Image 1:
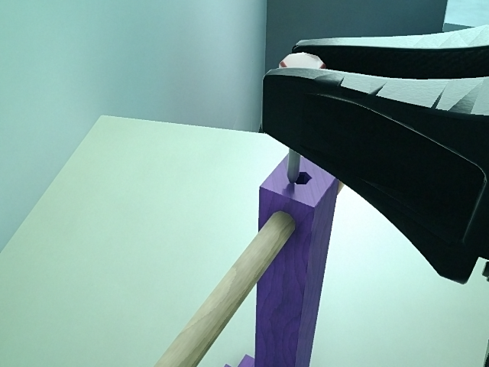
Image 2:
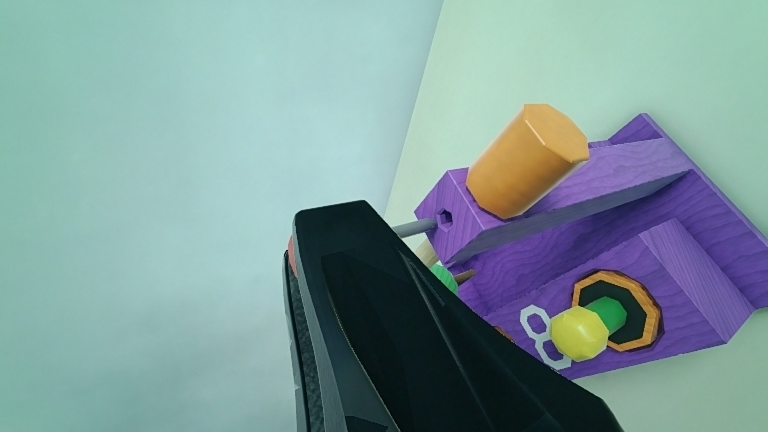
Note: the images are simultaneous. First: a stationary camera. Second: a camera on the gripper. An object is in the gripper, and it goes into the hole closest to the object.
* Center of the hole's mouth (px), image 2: (444, 220)
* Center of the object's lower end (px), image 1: (292, 181)
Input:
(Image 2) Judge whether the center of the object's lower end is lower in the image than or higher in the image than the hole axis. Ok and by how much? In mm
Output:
0 mm
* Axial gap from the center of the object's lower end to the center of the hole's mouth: 0 mm
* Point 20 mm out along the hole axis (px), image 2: (393, 232)
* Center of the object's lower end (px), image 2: (434, 222)
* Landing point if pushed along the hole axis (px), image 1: (292, 183)
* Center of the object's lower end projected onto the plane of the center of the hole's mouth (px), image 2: (435, 222)
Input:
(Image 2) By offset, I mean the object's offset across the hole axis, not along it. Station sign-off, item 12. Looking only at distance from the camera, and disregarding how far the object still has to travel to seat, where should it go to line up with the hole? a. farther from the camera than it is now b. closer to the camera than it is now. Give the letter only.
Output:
b
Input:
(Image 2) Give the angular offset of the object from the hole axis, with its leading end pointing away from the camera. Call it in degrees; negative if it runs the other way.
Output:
0
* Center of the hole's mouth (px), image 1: (300, 178)
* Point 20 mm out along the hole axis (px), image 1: (305, 133)
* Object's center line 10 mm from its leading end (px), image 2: (411, 229)
